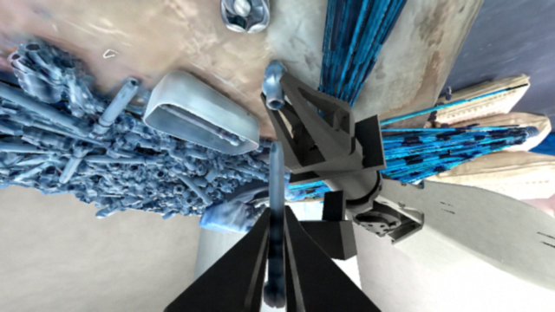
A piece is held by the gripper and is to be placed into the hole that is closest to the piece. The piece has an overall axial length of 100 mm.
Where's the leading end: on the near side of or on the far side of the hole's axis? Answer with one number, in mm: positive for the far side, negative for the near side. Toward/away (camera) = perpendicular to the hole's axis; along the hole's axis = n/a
-0.4
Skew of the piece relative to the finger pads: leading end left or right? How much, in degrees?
Left, 3°
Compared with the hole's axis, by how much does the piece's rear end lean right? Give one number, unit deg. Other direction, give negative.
0
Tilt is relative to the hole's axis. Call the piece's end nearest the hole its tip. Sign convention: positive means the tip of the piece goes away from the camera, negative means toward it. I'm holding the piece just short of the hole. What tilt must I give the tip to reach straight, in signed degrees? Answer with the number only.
8
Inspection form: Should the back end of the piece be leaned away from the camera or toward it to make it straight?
The back end should be leaned 8° toward the camera.
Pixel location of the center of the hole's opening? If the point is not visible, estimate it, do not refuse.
(275, 104)
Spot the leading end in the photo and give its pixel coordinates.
(276, 142)
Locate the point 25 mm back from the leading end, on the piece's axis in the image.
(276, 176)
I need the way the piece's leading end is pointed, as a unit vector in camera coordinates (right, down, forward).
[-0.01, -0.98, 0.22]
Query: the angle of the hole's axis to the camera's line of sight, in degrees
52°
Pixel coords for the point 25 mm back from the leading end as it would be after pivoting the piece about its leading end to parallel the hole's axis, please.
(276, 175)
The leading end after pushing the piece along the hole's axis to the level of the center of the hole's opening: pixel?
(276, 104)
